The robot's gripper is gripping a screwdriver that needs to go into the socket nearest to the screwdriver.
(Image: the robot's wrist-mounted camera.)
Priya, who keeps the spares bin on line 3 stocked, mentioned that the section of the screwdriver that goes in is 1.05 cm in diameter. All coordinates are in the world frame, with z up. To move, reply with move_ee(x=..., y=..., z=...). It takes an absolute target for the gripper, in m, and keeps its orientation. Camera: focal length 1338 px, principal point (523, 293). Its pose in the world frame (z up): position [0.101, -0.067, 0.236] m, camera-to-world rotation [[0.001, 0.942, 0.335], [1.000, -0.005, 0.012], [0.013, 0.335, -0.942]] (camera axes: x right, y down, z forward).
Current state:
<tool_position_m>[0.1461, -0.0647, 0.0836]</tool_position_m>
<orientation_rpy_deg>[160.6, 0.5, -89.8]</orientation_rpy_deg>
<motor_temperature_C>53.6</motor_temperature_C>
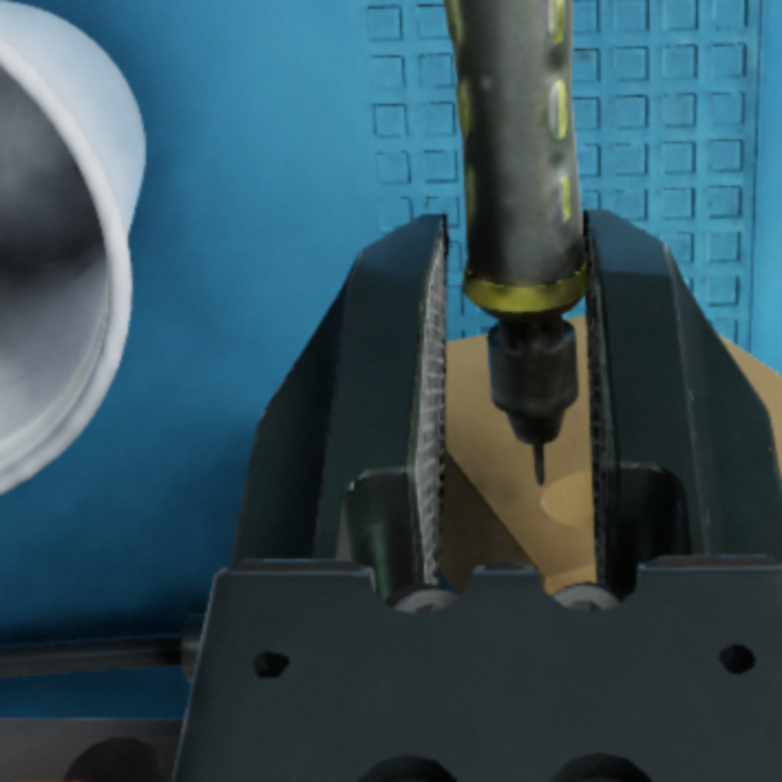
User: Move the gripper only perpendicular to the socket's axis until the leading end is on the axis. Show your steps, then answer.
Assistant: Now at [0.1461, -0.0647, 0.0836]
Move by [-0.0004, 0.0076, -0.0002]
x: 0.1461 - 0.0004 = 0.1457
y: -0.0647 + 0.0076 = -0.0571
z: 0.0836 - 0.0002 = 0.0834
So: move_ee(x=0.1457, y=-0.0571, z=0.0834)
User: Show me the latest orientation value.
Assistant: [160.6, 0.5, -89.8]
